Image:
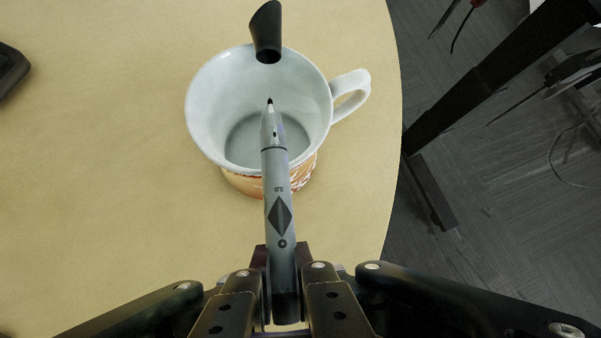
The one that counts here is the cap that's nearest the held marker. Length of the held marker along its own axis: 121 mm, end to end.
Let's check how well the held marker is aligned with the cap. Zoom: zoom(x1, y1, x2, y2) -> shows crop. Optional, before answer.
zoom(220, 20, 340, 140)
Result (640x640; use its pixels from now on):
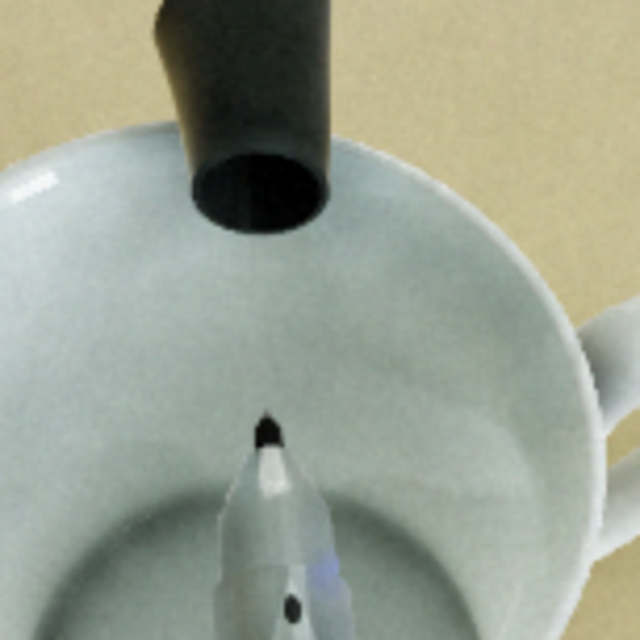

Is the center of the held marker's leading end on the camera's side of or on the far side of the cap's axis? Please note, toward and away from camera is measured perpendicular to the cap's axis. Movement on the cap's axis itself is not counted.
far side

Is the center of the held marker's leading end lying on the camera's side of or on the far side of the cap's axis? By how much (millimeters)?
far side, 3 mm

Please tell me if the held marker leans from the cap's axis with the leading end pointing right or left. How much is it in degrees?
left, 3°

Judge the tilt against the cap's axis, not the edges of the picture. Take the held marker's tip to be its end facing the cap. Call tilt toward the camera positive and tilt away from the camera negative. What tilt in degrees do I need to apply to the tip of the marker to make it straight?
+5°

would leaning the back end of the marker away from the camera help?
yes

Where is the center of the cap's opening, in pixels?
(260, 193)

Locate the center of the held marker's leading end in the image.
(266, 408)

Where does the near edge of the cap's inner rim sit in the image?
(259, 151)

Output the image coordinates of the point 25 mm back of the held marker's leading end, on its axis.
(281, 605)

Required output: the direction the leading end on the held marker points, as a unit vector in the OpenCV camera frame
[-0.10, -0.94, 0.34]

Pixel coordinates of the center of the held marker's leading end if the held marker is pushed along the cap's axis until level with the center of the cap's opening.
(262, 208)

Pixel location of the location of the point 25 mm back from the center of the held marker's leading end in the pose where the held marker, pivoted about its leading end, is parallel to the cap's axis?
(270, 614)

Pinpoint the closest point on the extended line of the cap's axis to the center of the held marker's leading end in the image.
(264, 396)

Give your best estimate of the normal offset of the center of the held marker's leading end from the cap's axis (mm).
3 mm
